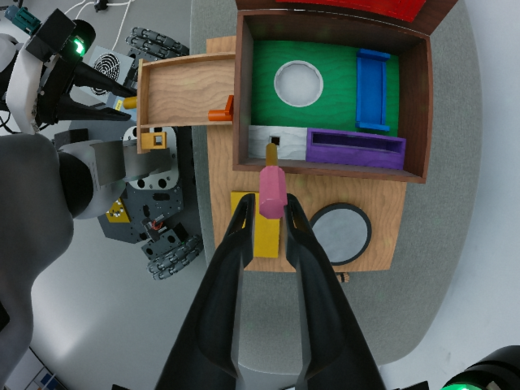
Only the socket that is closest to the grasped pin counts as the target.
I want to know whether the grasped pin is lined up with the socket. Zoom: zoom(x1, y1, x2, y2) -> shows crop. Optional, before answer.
zoom(220, 100, 320, 200)
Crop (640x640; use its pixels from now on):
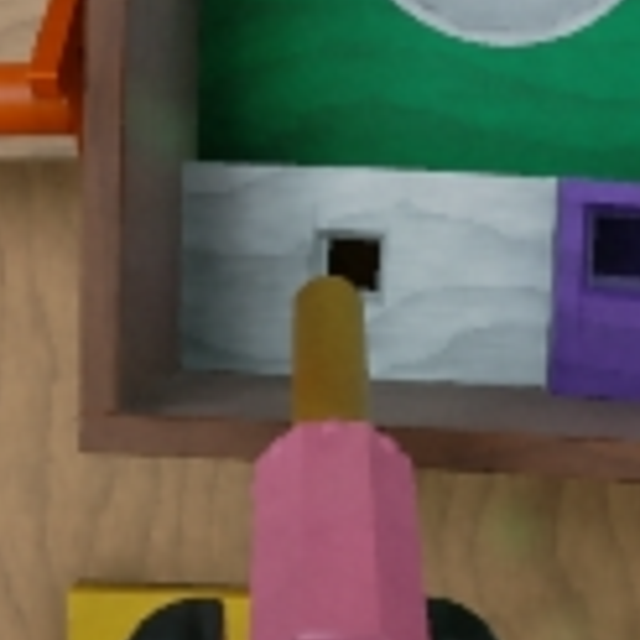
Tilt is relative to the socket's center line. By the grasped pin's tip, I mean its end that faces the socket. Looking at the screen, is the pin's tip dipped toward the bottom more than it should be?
No
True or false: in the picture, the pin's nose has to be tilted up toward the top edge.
False
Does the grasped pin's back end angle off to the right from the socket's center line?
Yes
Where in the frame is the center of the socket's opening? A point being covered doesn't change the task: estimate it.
[349, 269]
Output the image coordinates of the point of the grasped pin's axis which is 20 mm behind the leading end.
[331, 413]
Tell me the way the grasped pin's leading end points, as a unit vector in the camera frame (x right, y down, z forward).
[0.03, -0.65, 0.76]
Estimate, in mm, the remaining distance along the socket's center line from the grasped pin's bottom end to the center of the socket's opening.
Unclear from nearly end-on: roughly 27 to 46 mm. A look from the side would help.
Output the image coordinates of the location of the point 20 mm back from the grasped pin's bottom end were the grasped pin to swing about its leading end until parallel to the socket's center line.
[311, 307]
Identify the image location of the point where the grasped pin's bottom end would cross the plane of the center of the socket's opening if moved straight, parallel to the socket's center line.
[350, 269]
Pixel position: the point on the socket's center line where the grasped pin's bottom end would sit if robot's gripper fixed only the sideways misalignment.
[326, 291]
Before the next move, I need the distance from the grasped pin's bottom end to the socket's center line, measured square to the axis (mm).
0.1 mm
